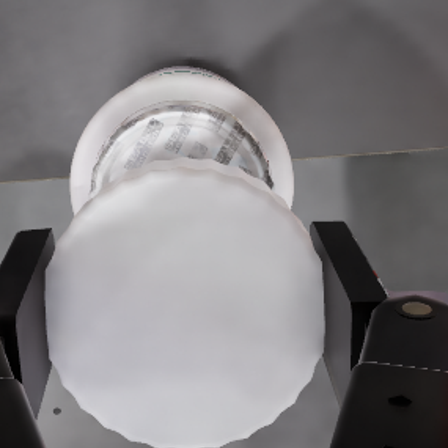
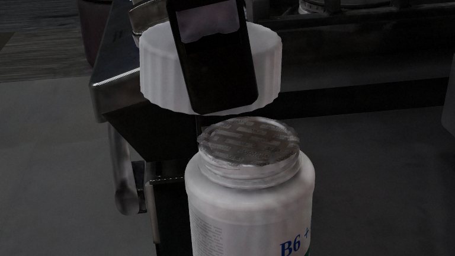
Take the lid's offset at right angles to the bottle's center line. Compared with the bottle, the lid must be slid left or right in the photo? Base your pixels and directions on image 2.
Right
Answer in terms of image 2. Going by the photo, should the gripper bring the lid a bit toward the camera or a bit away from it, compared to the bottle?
A bit away from the camera, 1 mm.
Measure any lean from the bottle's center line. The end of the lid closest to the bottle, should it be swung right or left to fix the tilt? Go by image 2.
It should be swung right.
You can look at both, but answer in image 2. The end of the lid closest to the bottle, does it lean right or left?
It leans left.
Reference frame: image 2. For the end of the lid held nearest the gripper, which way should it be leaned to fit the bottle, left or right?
left
